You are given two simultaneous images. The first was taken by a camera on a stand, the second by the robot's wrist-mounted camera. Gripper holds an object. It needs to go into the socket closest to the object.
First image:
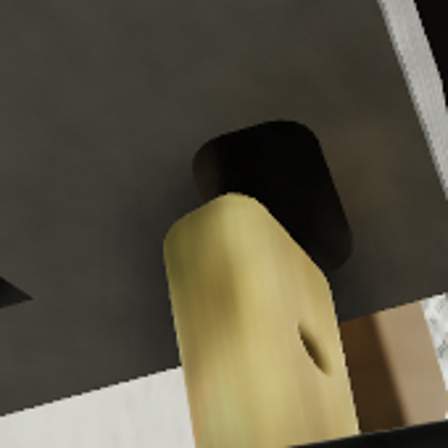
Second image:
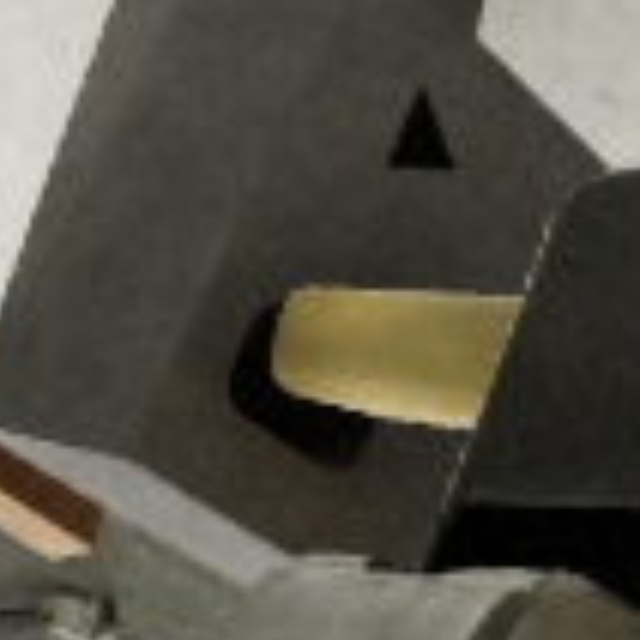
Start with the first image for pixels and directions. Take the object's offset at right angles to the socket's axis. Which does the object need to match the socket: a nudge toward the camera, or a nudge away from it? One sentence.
It needs a nudge toward the camera.

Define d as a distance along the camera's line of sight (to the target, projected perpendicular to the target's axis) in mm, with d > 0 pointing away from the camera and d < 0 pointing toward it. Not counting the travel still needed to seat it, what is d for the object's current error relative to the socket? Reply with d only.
2

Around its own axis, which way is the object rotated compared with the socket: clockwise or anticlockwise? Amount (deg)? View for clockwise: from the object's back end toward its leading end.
16° anticlockwise

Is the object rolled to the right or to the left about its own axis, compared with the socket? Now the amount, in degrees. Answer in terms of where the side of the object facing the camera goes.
16° left

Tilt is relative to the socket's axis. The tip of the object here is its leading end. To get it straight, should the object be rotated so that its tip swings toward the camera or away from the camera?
Away from the camera
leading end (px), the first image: (242, 246)
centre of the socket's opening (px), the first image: (273, 205)
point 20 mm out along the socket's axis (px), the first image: (300, 395)
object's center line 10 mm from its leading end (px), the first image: (260, 345)
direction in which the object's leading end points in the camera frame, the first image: [-0.10, -0.67, 0.74]
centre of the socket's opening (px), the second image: (309, 390)
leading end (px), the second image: (329, 351)
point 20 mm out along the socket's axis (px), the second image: (505, 415)
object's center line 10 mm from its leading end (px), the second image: (417, 360)
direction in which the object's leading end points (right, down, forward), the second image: [-0.69, 0.06, 0.72]
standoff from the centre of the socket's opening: 2 mm
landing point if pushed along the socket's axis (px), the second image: (313, 349)
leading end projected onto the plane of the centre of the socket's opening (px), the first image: (240, 229)
